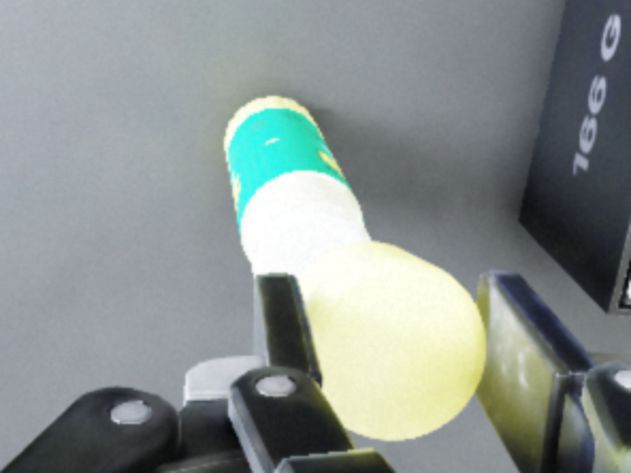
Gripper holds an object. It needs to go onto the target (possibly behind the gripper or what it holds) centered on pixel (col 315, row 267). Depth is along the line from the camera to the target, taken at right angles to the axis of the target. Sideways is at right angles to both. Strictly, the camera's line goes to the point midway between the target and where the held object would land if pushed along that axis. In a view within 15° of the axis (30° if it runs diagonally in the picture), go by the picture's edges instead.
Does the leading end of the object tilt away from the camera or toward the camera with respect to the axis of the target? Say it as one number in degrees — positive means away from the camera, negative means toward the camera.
+14
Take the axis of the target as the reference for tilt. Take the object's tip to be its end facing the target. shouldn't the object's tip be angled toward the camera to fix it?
yes
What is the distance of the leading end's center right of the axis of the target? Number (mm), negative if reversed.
+5.6
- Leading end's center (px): [365, 321]
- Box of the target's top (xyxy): [257, 213, 372, 320]
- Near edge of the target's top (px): [295, 217]
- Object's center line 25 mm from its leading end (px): [390, 346]
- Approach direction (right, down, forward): [-0.03, -0.36, 0.93]
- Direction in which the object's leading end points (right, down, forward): [-0.02, -0.11, 0.99]
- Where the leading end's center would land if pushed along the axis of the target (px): [342, 266]
